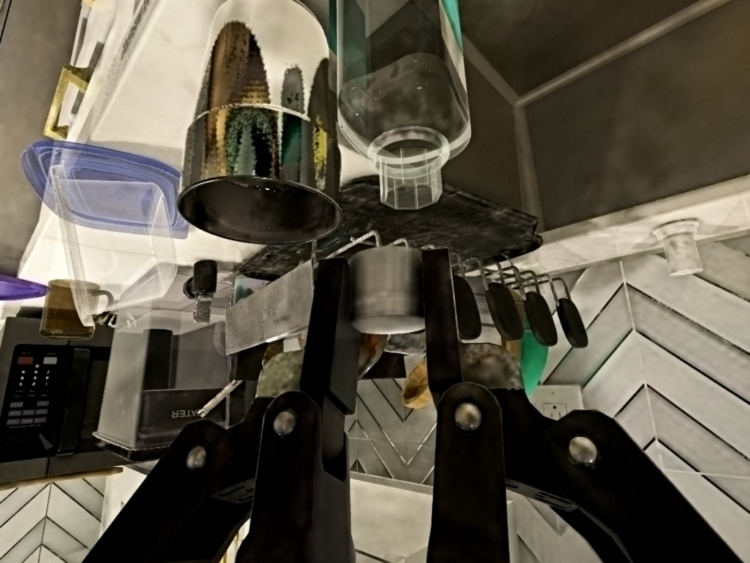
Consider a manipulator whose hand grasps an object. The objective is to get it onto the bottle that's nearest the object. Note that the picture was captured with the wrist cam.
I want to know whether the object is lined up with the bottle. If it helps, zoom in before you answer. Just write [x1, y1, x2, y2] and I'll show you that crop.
[330, 180, 530, 380]
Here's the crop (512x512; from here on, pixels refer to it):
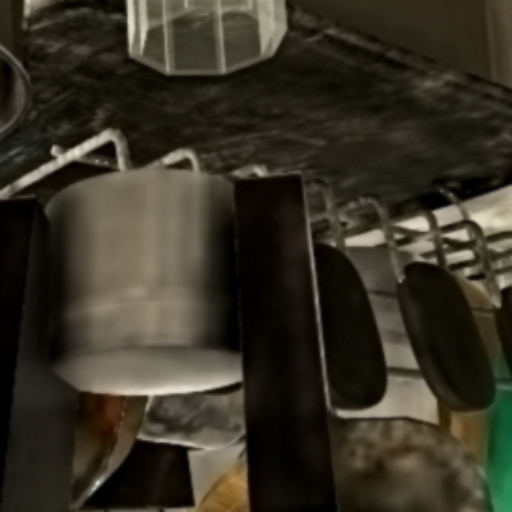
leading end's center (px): (147, 210)
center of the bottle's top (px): (206, 43)
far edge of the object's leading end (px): (152, 245)
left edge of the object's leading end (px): (45, 216)
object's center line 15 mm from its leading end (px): (152, 338)
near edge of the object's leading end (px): (141, 167)
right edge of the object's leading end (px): (249, 204)
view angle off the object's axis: 67.6°
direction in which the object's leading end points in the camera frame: [-0.03, -0.94, 0.34]
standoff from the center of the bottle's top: 18 mm
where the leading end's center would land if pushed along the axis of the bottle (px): (141, 64)
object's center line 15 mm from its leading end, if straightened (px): (152, 341)
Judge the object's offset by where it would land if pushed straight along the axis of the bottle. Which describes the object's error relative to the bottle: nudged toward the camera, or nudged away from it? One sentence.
It's nudged away from the camera.
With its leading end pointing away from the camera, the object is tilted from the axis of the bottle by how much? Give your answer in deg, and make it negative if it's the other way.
+4.9
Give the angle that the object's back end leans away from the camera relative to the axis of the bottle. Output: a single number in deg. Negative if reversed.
-4.9
